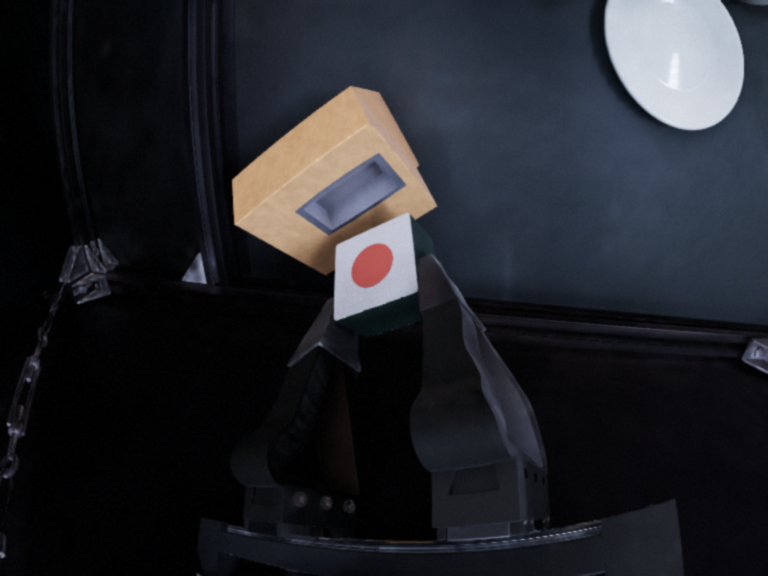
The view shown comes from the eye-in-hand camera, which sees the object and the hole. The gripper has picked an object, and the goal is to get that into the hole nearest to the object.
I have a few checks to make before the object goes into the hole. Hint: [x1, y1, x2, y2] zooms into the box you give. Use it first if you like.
[270, 110, 520, 360]
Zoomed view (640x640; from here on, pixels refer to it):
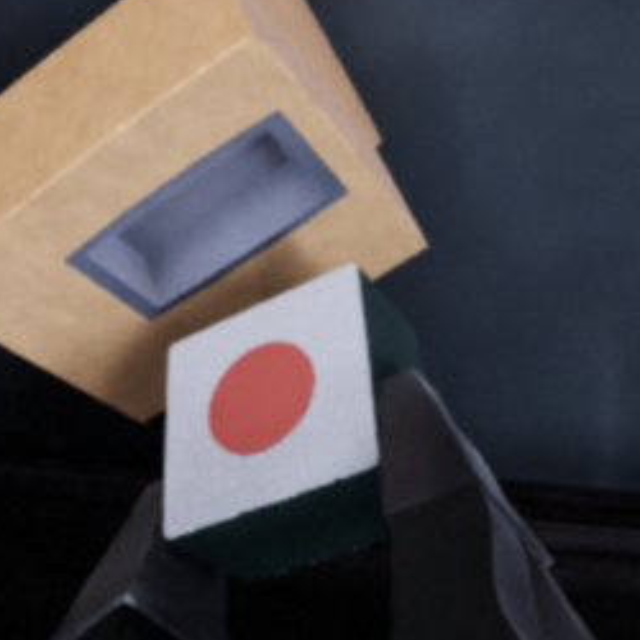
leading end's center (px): [291, 336]
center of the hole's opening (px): [208, 223]
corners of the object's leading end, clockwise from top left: [168, 345], [356, 259], [415, 328], [237, 401]
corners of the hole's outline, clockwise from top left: [82, 253], [265, 125], [330, 198], [161, 309]
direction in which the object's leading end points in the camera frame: [-0.05, -0.85, 0.52]
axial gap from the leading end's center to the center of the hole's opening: 19.0 mm
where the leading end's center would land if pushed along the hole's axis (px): [260, 254]
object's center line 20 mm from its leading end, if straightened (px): [330, 435]
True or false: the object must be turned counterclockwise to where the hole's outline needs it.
False
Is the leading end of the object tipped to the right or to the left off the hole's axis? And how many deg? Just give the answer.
14 degrees right
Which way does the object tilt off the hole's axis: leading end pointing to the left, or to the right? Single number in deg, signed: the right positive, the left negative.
14
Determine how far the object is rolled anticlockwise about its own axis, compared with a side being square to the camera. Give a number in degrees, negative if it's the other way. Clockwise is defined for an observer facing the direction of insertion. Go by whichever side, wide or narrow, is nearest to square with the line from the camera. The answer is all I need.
30
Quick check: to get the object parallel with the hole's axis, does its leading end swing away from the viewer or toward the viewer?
toward
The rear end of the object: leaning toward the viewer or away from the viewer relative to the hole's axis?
toward
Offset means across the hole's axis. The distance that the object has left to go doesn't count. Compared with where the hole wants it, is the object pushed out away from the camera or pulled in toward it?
Pushed out
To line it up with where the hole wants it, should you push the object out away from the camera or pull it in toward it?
Pull in
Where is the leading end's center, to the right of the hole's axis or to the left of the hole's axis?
right
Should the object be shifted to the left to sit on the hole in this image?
Yes
